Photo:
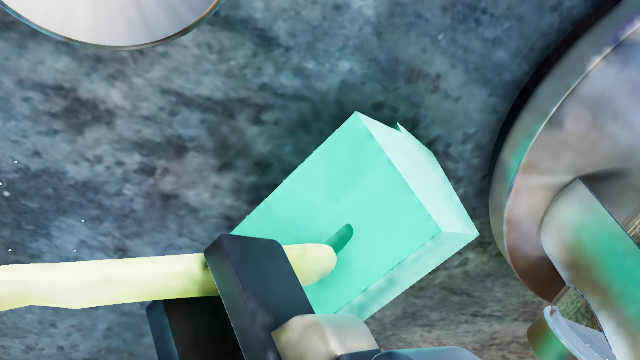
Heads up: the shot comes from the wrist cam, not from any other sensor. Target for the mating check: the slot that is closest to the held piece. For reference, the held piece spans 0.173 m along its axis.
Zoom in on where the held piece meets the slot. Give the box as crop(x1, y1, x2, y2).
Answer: crop(140, 70, 430, 360)
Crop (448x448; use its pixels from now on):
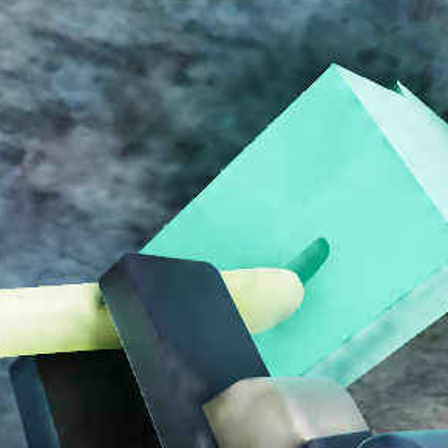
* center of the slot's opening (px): (292, 277)
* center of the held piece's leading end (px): (288, 304)
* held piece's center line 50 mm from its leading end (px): (105, 322)
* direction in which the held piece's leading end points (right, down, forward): [0.60, 0.08, 0.79]
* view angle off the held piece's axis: 36 degrees
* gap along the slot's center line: 2.9 mm
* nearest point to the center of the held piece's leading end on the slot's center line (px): (285, 277)
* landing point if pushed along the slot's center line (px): (295, 304)

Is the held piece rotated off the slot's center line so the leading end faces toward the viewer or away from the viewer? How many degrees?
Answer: toward, 3 degrees

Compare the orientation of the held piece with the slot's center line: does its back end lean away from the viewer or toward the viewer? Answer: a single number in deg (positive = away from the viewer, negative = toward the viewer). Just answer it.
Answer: +3

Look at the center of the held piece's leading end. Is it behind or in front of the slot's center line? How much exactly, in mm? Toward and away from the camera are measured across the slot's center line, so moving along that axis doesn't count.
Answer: in front, 0.5 mm
